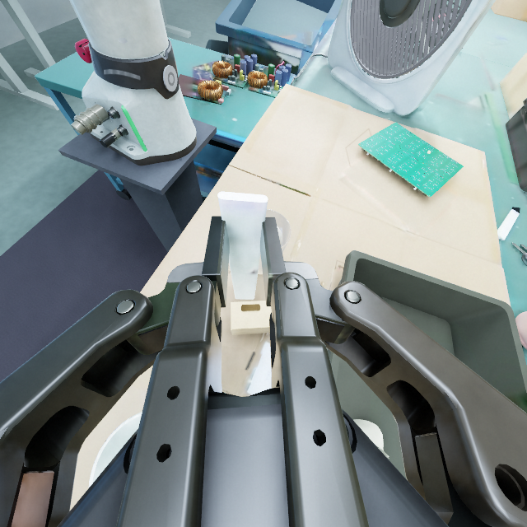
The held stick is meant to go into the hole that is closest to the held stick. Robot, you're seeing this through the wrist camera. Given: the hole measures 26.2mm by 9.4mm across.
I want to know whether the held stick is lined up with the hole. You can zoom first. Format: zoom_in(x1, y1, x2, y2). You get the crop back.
zoom_in(180, 260, 280, 360)
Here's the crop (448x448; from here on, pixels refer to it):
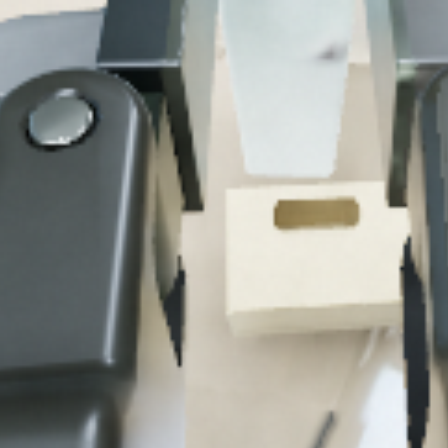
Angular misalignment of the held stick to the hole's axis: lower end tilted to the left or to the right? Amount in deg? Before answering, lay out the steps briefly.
Lower end at (289, 168)
50 mm back along its center line: (291, 95)
If it were straight, that would be at (295, 92)
The difference has a component of 3.9 px to the left
At about 5.38 px/mm, that's 3.9 / 5.38 = 0.7 mm
Its rear end leans asin(0.7 / 50) = 1° that way, so its lower end points to the right
Answer: Right, 1°
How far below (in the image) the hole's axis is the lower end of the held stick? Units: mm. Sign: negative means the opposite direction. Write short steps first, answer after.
Lower end at (289, 168), hole at (317, 214)
Gap along the axis ≈ 61.4 mm
Pushed straight in, it lands at (285, 227)
Its miss has a component of 14.1 px toward the bottom of the picture
Scale that way ≈ 3.38 px/mm
Offset = 14.1 / 3.38 = 4.2 mm
Answer: 4.2
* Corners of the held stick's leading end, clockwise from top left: (246, 159), (332, 159), (333, 176), (246, 176)
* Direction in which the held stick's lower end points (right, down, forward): [-0.09, 0.42, 0.90]
